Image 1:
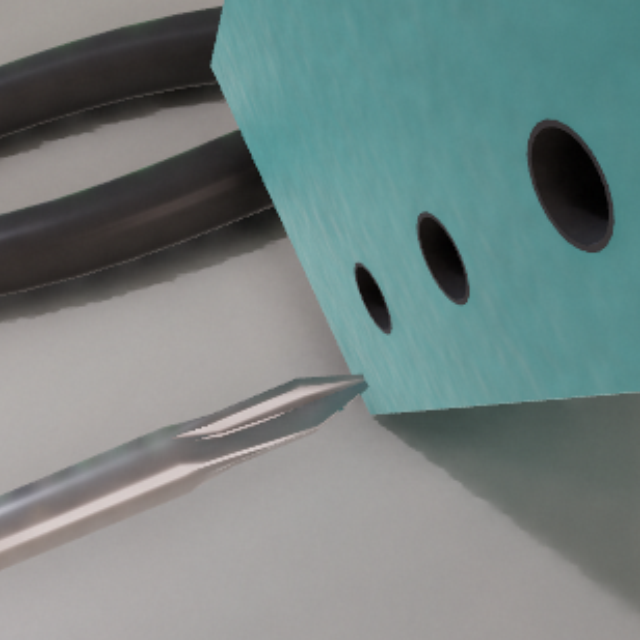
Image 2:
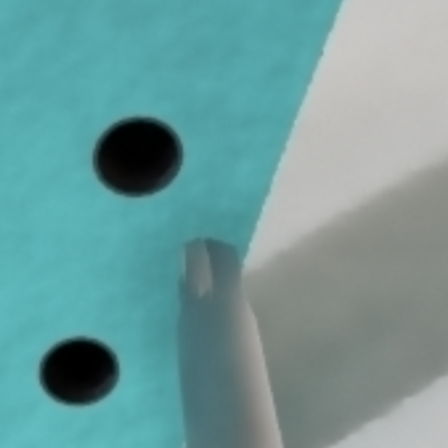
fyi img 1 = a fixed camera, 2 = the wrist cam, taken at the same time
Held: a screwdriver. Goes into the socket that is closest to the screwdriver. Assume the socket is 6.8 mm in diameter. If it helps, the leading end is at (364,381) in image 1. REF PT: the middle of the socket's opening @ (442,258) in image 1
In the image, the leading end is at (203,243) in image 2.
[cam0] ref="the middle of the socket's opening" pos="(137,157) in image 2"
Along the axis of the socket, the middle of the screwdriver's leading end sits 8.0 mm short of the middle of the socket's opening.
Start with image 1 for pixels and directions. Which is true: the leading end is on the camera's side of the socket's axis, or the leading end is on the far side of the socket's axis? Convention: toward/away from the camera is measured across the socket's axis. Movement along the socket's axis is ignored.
far side

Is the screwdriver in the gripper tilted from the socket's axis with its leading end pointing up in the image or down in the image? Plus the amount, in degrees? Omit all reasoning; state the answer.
down, 1 degree

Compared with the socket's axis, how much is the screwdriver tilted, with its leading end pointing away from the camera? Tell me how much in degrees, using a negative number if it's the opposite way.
1
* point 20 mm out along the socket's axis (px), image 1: (193,367)
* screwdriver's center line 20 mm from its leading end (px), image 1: (129,478)
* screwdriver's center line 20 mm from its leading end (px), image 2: (219,356)
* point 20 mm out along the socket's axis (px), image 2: (140,252)
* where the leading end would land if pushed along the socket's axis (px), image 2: (198,207)
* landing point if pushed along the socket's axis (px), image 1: (462,340)

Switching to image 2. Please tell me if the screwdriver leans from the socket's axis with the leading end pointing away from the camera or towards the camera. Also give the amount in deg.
away, 1 degree
